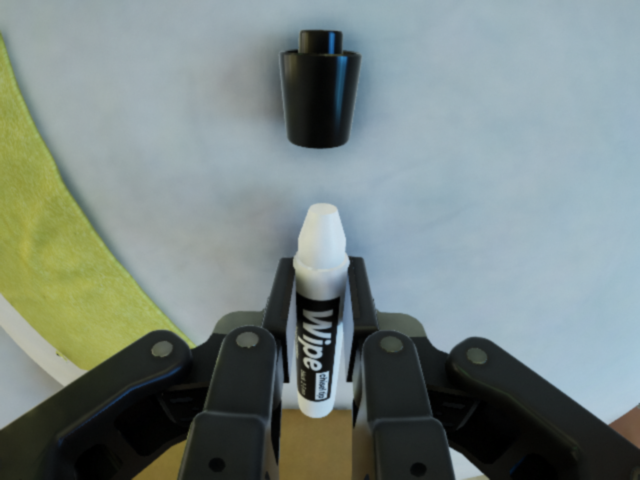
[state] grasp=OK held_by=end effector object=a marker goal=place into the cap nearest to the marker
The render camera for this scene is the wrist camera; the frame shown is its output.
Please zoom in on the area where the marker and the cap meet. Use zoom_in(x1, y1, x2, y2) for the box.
zoom_in(180, 90, 460, 370)
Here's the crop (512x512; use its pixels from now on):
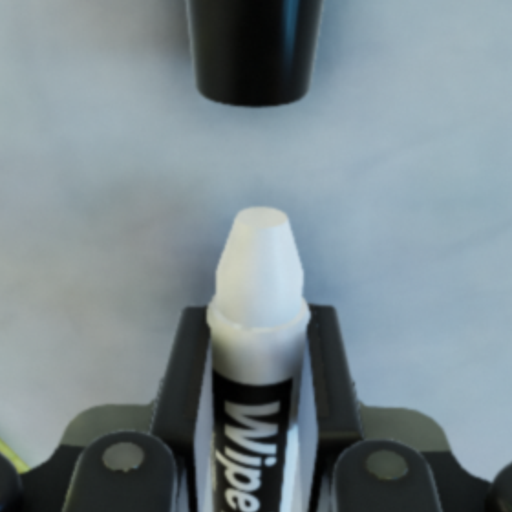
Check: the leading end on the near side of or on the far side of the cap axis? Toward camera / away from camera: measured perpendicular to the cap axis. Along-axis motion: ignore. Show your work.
Leading end at [261, 217], cap at [252, 86]
Gap along the axis ≈ 20.5 mm
Pushed straight in, it lands at [266, 94]
Its miss has a component of 7.7 px to the near side
Scale that way ≈ 2.45 px/mm
Offset = 7.7 / 2.45 = 3.1 mm
So: Near side
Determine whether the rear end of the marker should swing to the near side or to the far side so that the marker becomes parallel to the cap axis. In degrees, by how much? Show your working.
Leading end at [261, 217]
50 mm back along its center line: [253, 439]
If it were straight, that would be at [253, 409]
The difference has a component of 31.8 px to the near side
At about 3.8 px/mm, that's 31.8 / 3.8 = 8.4 mm
Its rear end leans asin(8.4 / 50) = 10° that way, so its leading end points to the far side
So: Far side, 10°
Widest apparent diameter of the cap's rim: 103 px
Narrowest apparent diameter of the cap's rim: 35 px
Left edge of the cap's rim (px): [201, 85]
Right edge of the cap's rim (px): [304, 88]
